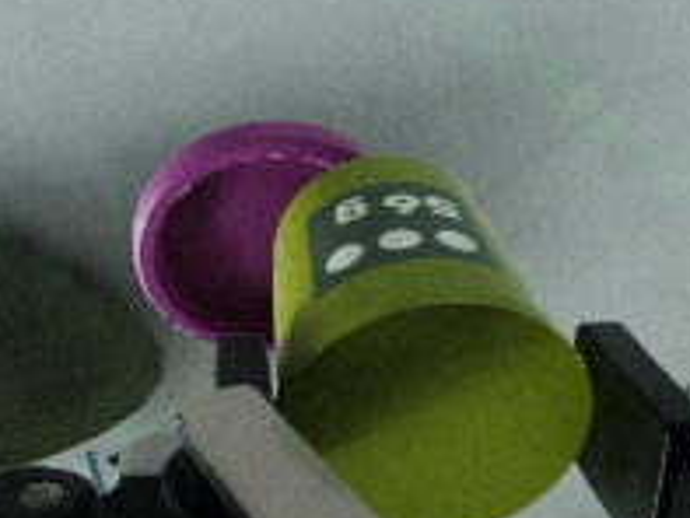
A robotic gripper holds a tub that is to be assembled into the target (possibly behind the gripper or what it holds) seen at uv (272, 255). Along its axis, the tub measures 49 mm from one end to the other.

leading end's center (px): (378, 242)
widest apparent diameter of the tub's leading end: 208 px
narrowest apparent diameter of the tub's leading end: 171 px
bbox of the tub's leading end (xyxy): [274, 151, 481, 325]
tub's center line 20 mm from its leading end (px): (394, 311)
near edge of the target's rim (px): (252, 160)
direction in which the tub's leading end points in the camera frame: [-0.09, -0.54, 0.83]
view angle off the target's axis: 40°
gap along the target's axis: 3.7 mm
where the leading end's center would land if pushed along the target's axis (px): (375, 230)
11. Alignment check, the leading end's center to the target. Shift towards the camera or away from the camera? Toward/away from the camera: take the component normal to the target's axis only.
away
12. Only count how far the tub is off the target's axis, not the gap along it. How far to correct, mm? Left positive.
19.0 mm
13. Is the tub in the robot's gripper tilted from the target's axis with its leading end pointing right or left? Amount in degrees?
1° right
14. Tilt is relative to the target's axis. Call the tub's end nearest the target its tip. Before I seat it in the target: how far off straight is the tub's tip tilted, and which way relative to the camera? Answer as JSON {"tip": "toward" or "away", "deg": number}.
{"tip": "away", "deg": 5}
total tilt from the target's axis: 5°
